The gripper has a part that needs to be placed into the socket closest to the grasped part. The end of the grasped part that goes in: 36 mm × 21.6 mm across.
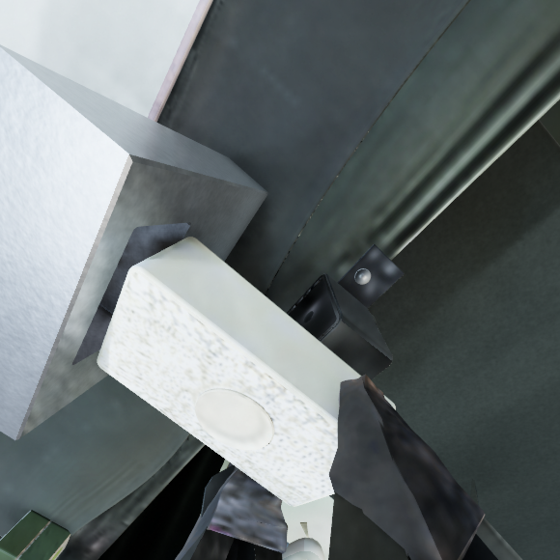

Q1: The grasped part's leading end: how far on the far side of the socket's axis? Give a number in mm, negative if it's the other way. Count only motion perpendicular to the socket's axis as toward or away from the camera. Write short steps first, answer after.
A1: Leading end at (139, 300), socket at (133, 292)
Gap along the axis ≈ 3.3 mm
Pushed straight in, it lands at (128, 291)
Its miss has a component of 4.1 px toward the camera
Scale that way ≈ 1.46 px/mm
Offset = 4.1 / 1.46 = 2.8 mm
=> -2.8
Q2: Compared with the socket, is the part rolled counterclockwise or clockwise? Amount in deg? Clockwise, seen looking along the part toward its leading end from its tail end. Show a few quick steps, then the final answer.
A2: Across its leading end, its midline runs from (108, 322) to (165, 283)
Matched to the socket, that would run from (111, 314) to (161, 289)
So it's rolled about 13° counterclockwise
=> 13 degrees counterclockwise
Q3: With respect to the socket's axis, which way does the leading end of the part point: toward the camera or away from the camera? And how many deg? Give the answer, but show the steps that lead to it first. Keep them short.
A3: If it were straight, the part would be seen about 73° from end-on
It's seen about 75° from end-on
Its tail end leans 75 - 73 = 2° away from the camera, so its leading end points toward the camera
=> 2 degrees toward
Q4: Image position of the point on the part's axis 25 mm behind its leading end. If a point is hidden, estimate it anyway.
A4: (222, 362)
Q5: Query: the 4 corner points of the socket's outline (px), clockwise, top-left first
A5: (134, 226), (192, 222), (132, 330), (70, 366)
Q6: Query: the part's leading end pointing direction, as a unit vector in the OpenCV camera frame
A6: [-0.77, -0.61, -0.17]
